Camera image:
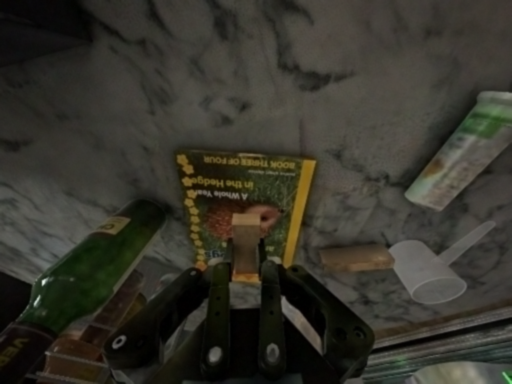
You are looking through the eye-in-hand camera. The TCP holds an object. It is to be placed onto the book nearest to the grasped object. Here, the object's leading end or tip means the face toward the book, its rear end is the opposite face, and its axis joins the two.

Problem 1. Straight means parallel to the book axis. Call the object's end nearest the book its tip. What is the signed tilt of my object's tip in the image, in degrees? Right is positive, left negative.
-6°
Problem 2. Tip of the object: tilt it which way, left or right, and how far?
6° to the right
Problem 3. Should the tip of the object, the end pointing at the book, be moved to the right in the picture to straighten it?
Yes
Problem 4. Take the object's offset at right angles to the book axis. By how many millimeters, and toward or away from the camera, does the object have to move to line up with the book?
11.8 mm away from the camera.
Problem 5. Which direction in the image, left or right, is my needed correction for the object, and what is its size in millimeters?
Left, 5.0 mm
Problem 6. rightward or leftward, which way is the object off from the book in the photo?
rightward
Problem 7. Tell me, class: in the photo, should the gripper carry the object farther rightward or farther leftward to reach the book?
It should carry it farther leftward.
